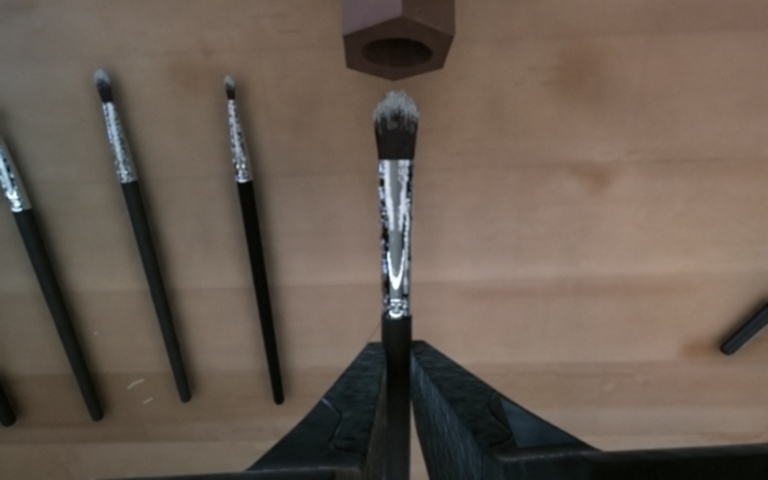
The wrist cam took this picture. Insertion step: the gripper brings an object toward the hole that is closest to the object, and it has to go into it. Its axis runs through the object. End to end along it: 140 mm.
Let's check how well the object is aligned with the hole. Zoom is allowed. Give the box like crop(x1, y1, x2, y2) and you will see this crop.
crop(220, 0, 510, 290)
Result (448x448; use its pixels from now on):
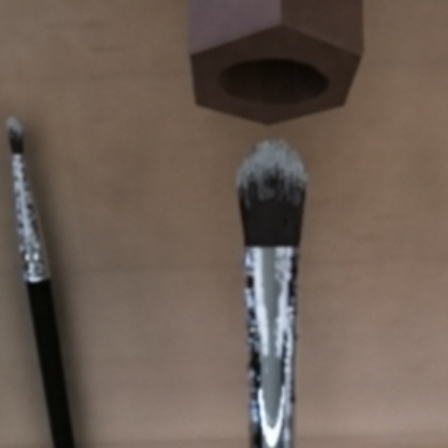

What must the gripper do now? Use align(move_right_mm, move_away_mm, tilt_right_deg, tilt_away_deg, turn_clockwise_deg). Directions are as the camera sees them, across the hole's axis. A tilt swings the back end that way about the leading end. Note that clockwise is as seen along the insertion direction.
align(0.5, 0.0, 1, -17, 0)
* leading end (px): [270, 138]
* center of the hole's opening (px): [273, 82]
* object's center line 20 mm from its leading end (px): [271, 279]
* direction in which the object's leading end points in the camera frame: [-0.01, -0.97, -0.23]
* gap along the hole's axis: 8.3 mm
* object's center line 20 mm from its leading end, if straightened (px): [273, 276]
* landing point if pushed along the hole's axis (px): [269, 82]
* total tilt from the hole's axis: 17°
